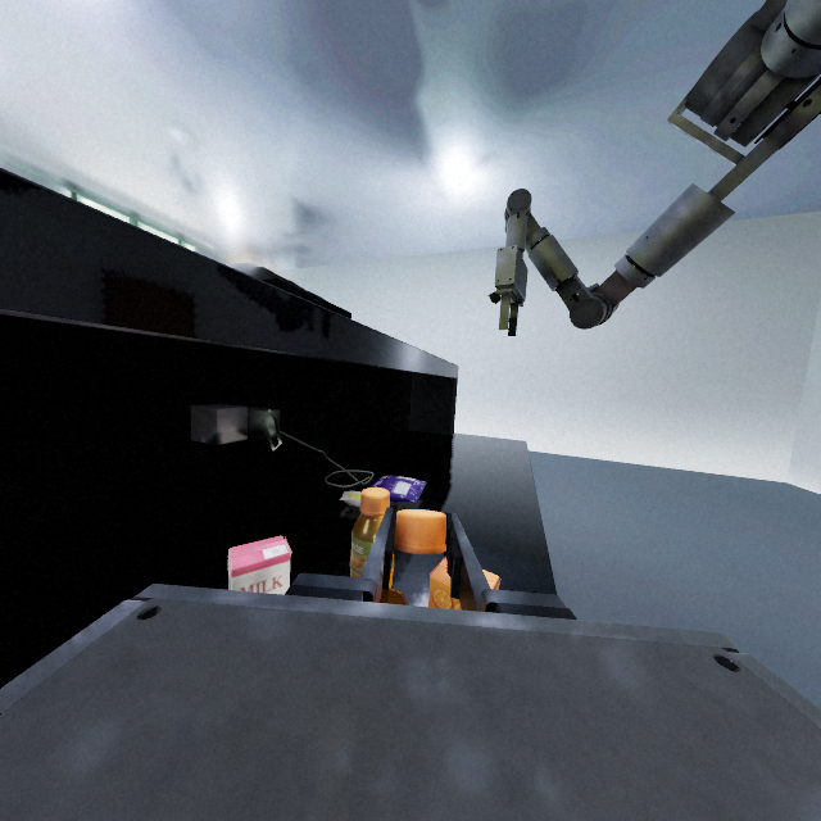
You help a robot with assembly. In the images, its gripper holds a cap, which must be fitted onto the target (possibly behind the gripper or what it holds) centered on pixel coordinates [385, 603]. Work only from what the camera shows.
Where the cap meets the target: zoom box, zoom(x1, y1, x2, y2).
zoom(310, 480, 500, 670)
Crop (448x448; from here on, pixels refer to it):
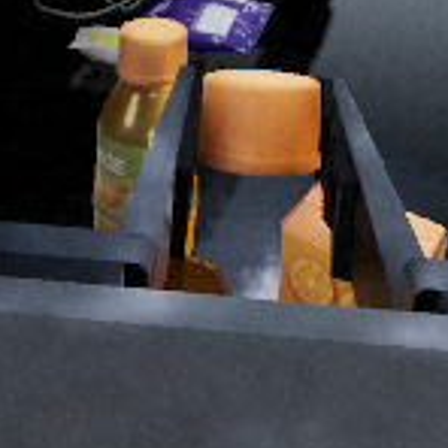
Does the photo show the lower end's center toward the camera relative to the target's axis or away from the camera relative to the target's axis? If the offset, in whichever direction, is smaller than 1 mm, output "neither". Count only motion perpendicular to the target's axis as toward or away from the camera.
away
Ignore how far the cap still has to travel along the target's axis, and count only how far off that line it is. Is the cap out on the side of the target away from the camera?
Yes
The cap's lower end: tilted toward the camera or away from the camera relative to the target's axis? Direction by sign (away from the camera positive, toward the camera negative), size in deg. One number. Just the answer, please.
-18
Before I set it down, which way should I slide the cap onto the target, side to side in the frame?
Left
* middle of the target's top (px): (176, 292)
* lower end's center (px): (258, 158)
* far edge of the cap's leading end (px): (256, 143)
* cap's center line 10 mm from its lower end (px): (260, 115)
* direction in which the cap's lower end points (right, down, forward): [-0.05, 0.98, -0.21]
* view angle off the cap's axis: 77°
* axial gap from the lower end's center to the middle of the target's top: 23 mm
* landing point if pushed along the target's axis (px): (252, 245)
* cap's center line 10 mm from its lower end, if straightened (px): (260, 119)
